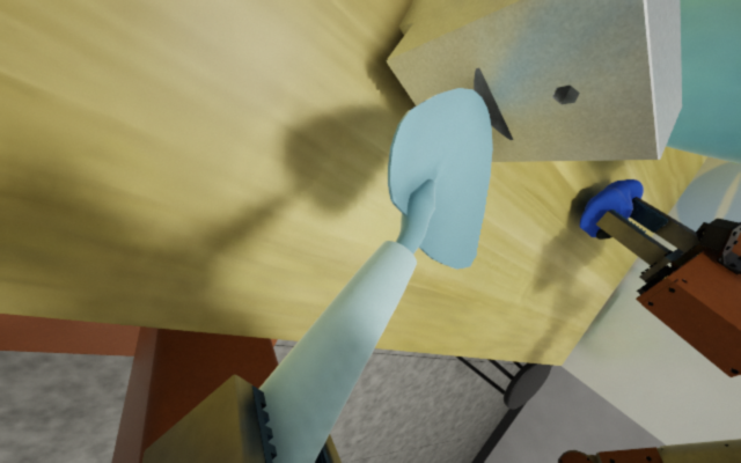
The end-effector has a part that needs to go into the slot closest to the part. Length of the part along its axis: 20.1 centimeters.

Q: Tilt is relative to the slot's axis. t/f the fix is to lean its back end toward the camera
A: false
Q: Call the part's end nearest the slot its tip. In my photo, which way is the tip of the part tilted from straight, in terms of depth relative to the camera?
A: Away from the camera
